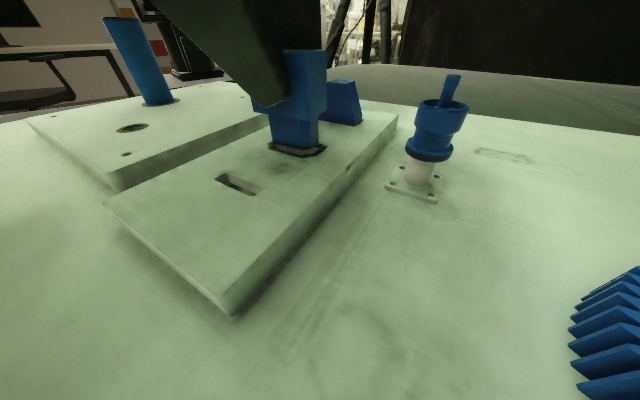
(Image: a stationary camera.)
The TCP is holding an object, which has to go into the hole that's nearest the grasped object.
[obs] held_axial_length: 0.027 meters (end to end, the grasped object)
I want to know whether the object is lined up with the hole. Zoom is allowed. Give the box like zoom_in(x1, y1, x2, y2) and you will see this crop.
zoom_in(220, 20, 390, 190)
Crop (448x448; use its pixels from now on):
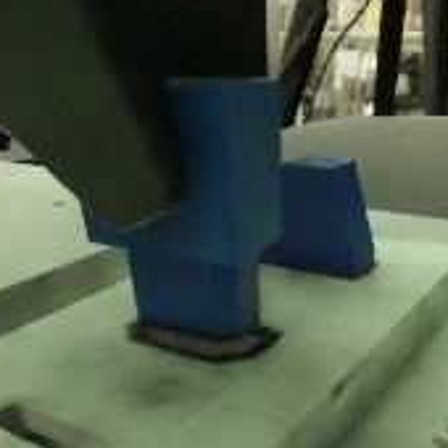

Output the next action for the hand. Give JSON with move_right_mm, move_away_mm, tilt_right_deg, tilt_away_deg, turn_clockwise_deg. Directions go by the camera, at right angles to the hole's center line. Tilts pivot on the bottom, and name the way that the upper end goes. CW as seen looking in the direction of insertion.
{"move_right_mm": 0.4, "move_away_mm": 4.6, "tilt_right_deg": 0, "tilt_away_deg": 0, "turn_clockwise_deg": 0}
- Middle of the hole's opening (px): (197, 333)
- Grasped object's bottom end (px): (194, 322)
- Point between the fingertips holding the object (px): (197, 203)
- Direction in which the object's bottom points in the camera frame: [0.02, 0.76, 0.65]
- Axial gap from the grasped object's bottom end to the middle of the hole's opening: 3.8 mm
